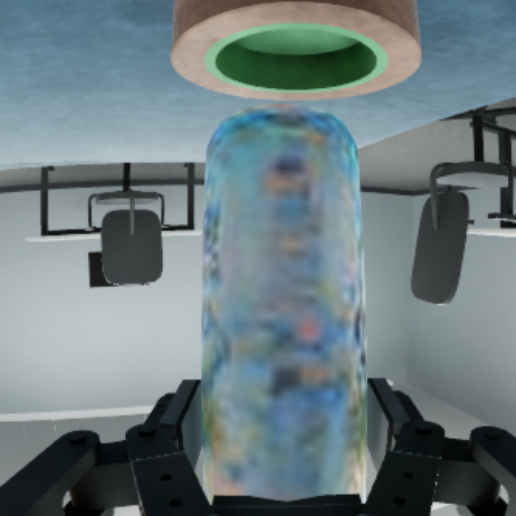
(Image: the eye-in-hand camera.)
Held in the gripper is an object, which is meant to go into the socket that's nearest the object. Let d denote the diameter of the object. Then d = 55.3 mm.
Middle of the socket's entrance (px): [296, 64]
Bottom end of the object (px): [281, 138]
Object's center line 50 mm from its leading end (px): [283, 268]
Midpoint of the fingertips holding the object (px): [284, 407]
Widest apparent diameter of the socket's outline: 162 px
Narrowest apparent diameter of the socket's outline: 61 px
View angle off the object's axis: 62°
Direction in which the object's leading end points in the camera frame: [-0.01, -1.00, 0.09]
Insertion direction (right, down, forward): [0.00, -0.99, -0.17]
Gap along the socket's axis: 30.0 mm
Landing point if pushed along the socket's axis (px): [281, 65]
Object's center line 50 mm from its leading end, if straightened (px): [281, 270]

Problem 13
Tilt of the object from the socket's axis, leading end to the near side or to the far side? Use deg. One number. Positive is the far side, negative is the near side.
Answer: 15

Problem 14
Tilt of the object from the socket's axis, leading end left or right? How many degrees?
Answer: Left, 1°
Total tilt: 15°
